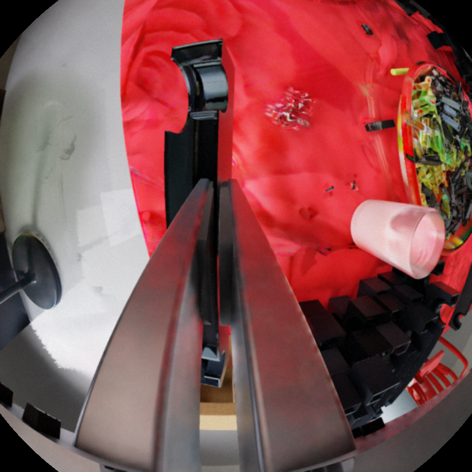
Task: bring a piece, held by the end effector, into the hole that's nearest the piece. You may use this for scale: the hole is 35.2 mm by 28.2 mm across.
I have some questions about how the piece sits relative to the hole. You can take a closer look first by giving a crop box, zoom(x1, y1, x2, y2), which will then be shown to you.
zoom(160, 300, 300, 440)
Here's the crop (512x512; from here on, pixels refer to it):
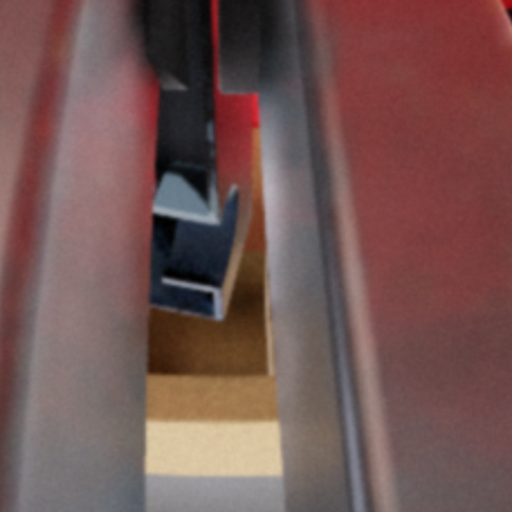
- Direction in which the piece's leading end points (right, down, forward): [-0.03, 0.95, 0.31]
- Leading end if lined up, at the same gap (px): (200, 278)
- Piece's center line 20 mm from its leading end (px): (180, 200)

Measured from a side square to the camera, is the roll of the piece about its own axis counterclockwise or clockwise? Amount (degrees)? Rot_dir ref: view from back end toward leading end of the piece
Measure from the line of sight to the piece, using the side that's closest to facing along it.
19 deg clockwise
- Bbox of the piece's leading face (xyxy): [114, 196, 252, 321]
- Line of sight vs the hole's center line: 34 deg
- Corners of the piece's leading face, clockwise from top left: (154, 196), (252, 213), (223, 321), (114, 298)
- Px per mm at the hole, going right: 4.7

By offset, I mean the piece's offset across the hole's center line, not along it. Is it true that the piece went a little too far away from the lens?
Yes

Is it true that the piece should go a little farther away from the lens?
No

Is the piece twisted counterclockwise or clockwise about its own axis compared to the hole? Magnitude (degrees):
12 deg clockwise
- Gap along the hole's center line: 12.0 mm
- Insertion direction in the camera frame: [-0.02, 0.97, 0.24]
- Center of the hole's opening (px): (202, 309)
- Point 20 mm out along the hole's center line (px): (198, 256)
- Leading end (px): (186, 255)

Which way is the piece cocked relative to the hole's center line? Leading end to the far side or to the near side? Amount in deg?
4 deg to the far side
